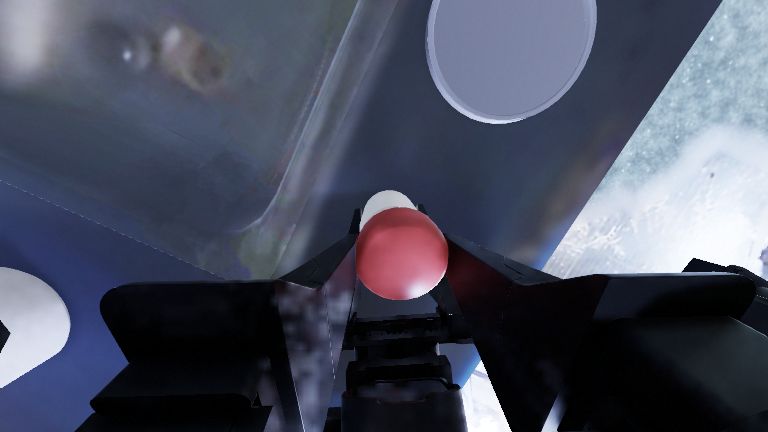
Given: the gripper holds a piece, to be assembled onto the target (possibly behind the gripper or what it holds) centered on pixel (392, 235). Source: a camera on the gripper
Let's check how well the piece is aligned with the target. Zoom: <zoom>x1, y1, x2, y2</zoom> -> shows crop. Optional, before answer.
<zoom>310, 180, 450, 320</zoom>
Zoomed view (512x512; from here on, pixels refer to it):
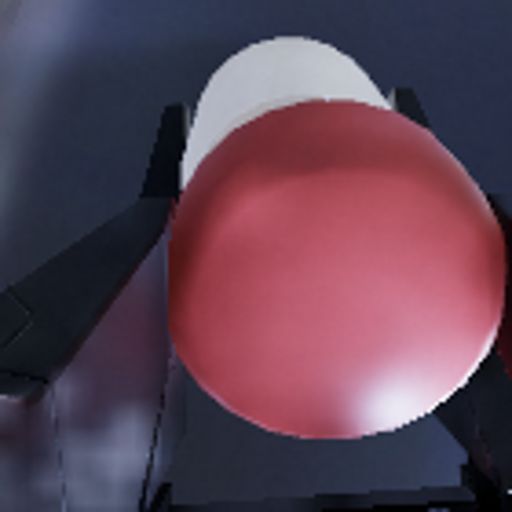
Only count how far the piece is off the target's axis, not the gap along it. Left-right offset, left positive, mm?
-2.2 mm
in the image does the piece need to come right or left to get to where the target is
left
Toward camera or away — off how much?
1.8 mm away from the camera.
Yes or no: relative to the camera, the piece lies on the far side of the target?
Yes
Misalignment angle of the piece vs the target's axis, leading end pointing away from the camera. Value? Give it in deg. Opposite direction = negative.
-6
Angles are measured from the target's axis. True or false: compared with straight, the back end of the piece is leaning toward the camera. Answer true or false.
false
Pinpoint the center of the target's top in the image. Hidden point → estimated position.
[302, 204]
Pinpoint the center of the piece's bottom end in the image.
[326, 249]
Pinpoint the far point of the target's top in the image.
[322, 307]
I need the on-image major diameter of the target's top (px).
222 px
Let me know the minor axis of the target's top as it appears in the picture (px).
209 px
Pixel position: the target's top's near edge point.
[280, 96]
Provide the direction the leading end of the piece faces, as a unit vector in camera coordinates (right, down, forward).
[-0.04, -0.30, 0.95]
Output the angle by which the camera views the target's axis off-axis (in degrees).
17 degrees
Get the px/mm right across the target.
6.5
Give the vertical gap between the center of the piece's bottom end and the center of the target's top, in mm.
16.8 mm
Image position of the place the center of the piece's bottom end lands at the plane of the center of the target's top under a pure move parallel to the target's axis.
[318, 213]
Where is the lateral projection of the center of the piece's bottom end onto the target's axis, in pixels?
[308, 239]
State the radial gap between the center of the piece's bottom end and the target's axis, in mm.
2.8 mm
